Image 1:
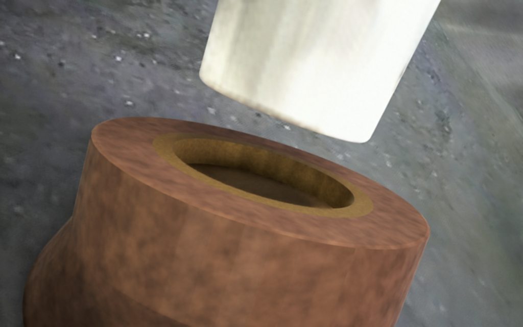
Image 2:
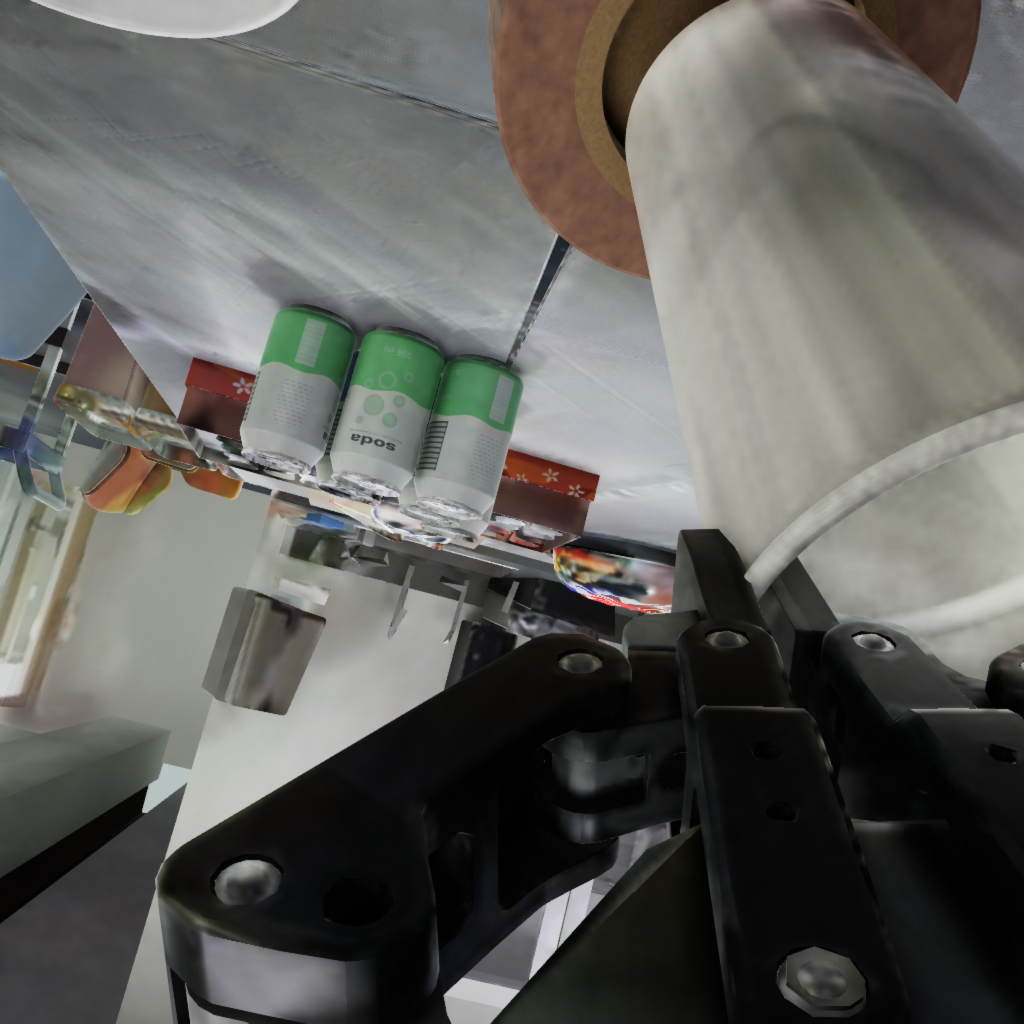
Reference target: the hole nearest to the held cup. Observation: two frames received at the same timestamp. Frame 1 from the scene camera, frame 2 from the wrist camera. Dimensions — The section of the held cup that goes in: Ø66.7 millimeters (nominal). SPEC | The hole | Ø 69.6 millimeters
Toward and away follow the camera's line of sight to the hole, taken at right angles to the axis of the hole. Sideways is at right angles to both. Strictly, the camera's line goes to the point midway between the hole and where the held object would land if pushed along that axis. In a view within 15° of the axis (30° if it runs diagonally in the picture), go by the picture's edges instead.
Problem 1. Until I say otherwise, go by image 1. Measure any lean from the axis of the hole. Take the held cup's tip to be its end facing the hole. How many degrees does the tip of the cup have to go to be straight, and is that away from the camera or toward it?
2°, away from the camera
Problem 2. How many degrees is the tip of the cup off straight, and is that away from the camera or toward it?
2°, toward the camera
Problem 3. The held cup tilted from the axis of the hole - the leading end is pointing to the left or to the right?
Left
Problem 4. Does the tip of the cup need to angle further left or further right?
Further right
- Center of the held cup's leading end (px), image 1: [282, 110]
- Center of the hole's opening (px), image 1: [264, 170]
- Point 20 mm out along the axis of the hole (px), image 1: [279, 118]
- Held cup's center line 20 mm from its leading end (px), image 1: [302, 58]
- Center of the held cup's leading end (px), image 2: [754, 120]
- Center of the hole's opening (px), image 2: [734, 79]
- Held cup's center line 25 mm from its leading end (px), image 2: [783, 176]
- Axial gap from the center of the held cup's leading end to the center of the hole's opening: 2.32 cm
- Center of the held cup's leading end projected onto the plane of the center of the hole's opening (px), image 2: [734, 80]
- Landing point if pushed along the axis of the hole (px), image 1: [264, 170]
